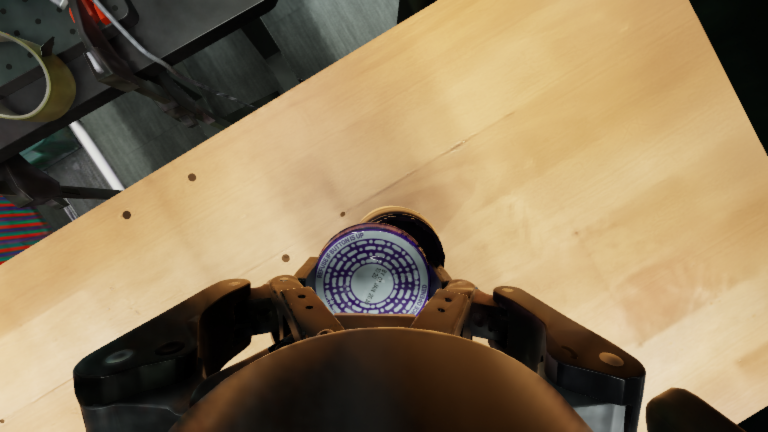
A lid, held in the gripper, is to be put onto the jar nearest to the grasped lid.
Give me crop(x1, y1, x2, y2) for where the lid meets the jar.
crop(220, 152, 500, 432)
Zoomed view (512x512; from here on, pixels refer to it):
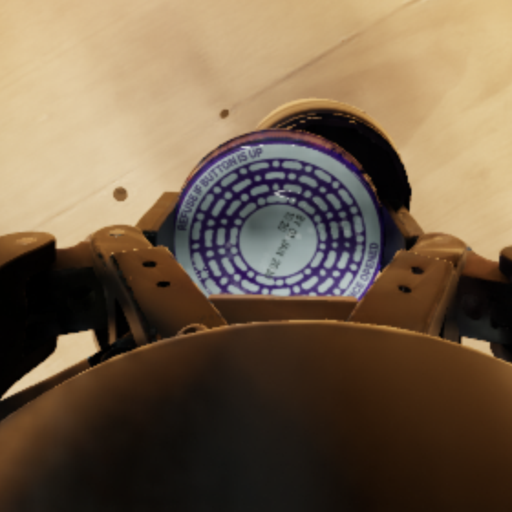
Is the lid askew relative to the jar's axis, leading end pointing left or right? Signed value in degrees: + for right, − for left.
-0.6
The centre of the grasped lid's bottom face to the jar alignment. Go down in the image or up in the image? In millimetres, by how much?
5.8 mm up
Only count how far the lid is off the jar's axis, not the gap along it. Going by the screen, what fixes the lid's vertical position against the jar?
Bring it higher
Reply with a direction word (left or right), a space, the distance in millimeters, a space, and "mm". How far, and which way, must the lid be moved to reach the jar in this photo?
right 16.2 mm
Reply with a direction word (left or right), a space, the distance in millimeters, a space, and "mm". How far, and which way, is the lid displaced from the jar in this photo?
left 16.2 mm
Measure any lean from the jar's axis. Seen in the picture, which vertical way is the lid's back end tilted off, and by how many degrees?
Down, 9.7°
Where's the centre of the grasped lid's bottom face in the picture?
[278, 229]
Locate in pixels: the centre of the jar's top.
[326, 203]
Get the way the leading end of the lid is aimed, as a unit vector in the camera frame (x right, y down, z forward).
[-0.04, -0.21, 0.98]
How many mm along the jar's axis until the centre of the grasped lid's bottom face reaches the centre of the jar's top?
Hard to tell when looking along the axis: roughly 4 to 22 mm. A side view would settle it.
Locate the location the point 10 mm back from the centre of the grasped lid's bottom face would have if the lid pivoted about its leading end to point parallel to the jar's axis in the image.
[278, 238]
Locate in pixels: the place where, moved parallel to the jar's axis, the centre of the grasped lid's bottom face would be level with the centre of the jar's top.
[279, 220]
